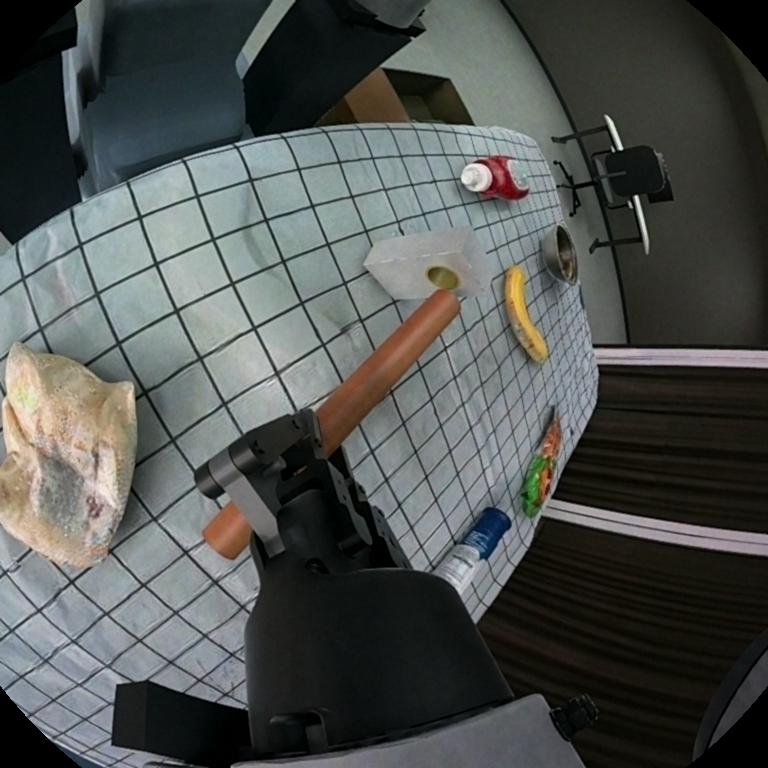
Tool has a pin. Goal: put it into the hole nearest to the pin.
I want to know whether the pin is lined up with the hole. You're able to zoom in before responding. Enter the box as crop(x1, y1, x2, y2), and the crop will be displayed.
crop(320, 180, 540, 400)
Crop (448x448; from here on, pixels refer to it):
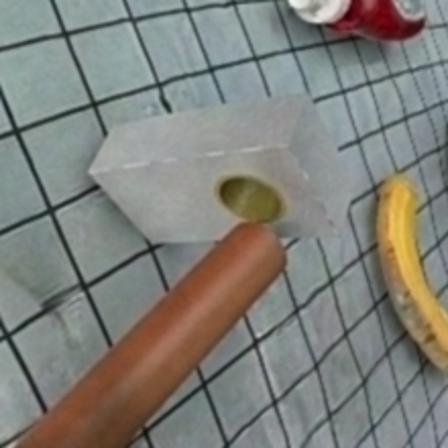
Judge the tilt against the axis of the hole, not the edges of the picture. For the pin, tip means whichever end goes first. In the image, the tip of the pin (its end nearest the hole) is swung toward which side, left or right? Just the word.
right
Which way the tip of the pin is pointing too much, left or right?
It points too much to the right.
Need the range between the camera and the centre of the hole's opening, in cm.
28.4 cm
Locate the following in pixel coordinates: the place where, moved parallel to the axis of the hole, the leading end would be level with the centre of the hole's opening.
(273,209)
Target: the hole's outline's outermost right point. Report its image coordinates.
(280,211)
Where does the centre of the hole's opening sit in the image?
(249,199)
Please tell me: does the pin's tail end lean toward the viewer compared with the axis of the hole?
yes
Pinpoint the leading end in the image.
(260,247)
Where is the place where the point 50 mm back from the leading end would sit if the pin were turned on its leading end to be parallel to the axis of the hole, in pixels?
(220,356)
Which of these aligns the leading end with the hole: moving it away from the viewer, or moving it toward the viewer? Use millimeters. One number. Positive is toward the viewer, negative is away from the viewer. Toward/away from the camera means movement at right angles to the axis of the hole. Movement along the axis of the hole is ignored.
0.7
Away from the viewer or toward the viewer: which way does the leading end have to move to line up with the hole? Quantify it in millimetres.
toward, 0.7 mm
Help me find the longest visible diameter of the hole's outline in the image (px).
65 px
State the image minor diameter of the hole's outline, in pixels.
37 px
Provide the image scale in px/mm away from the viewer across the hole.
1.4
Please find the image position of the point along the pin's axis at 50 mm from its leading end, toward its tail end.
(186,324)
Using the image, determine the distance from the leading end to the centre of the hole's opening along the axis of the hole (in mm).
19.8 mm
